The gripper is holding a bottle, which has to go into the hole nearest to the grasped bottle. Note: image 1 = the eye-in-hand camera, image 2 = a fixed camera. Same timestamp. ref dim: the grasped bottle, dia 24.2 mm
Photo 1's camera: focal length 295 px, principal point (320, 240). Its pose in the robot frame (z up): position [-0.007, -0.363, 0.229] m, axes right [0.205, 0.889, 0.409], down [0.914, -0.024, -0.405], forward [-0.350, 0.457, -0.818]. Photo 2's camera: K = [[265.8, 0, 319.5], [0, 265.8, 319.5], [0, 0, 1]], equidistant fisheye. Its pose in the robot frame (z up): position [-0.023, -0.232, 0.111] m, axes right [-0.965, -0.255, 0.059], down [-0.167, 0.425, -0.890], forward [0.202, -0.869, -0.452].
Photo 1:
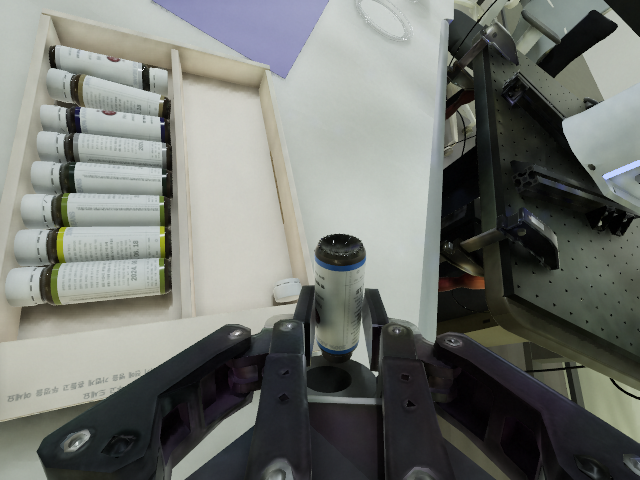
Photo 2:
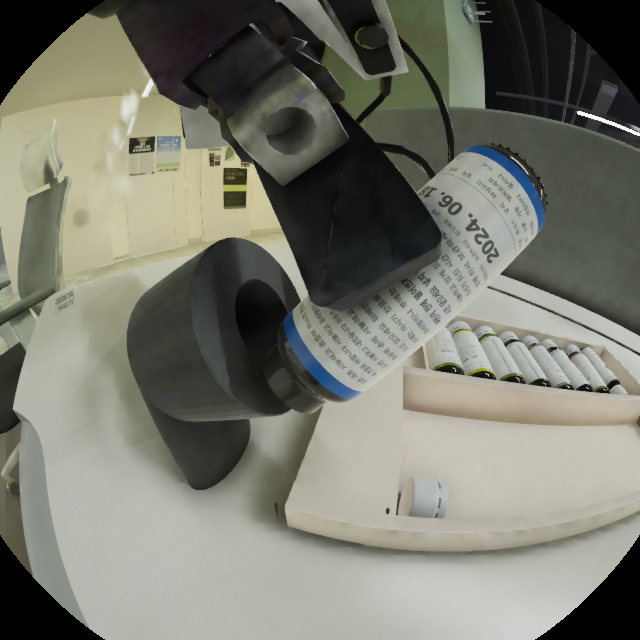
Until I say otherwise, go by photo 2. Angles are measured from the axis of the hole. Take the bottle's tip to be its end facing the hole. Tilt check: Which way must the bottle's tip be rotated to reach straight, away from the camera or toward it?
The tip must be rotated 3° away from the camera.
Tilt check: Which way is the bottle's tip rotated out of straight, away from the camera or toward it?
The tip is rotated 3° toward the camera.
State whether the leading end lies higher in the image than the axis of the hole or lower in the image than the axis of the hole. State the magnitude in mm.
17 mm lower
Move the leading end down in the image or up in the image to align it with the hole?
Up
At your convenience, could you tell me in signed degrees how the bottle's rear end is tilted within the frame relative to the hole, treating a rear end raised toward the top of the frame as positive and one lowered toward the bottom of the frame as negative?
+25°
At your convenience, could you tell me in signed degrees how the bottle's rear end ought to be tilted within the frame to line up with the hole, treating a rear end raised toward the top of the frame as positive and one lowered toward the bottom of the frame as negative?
-25°
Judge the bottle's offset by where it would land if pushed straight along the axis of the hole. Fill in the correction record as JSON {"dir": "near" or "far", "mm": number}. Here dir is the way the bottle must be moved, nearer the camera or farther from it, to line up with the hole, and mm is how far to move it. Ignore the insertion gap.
{"dir": "far", "mm": 7}
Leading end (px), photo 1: (336, 349)
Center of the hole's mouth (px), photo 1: (327, 378)
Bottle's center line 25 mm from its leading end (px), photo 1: (338, 317)
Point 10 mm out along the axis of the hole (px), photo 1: (327, 359)
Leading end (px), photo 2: (292, 381)
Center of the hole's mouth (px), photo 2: (266, 321)
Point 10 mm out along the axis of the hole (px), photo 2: (296, 311)
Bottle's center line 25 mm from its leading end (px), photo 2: (371, 313)
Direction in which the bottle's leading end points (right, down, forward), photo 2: [-0.70, 0.65, 0.29]
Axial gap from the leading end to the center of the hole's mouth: 7 mm
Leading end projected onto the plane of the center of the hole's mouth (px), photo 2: (268, 385)
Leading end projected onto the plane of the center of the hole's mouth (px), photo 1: (336, 362)
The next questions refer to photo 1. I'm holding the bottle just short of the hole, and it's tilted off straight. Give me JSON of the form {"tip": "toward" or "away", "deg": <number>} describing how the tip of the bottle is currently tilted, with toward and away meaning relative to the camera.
{"tip": "away", "deg": 25}
